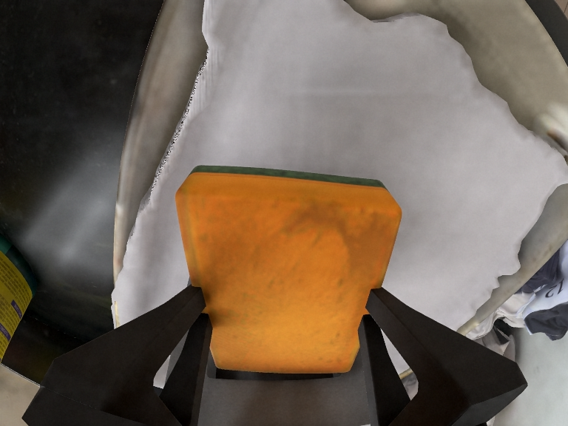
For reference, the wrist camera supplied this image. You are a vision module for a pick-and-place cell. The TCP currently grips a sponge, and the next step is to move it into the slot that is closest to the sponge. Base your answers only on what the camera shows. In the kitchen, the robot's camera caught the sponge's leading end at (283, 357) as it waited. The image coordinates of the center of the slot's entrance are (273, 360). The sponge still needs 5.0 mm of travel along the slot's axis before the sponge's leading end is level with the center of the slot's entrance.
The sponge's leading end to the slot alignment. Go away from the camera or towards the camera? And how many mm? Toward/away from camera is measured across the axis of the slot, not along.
0.6 mm away
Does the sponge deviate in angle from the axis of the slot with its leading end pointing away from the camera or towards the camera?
Towards
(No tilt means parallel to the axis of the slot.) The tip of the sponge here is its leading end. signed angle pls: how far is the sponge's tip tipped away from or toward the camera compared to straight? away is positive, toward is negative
-6°
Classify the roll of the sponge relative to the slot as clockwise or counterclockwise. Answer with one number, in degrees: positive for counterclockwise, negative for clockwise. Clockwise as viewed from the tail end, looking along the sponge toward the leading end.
-2
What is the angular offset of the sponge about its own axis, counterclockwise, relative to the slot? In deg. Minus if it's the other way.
-2
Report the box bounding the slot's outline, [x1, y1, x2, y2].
[205, 338, 342, 377]
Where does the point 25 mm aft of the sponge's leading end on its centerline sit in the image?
(285, 332)
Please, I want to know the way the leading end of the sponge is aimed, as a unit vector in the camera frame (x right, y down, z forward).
[-0.03, 0.86, 0.51]
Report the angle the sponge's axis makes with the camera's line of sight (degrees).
30
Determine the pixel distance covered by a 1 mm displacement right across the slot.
1.8
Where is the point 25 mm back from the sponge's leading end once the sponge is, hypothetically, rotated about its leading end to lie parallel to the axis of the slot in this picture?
(283, 337)
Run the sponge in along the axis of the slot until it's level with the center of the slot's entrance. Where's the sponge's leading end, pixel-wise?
(283, 361)
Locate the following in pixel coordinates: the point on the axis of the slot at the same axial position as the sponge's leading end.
(273, 356)
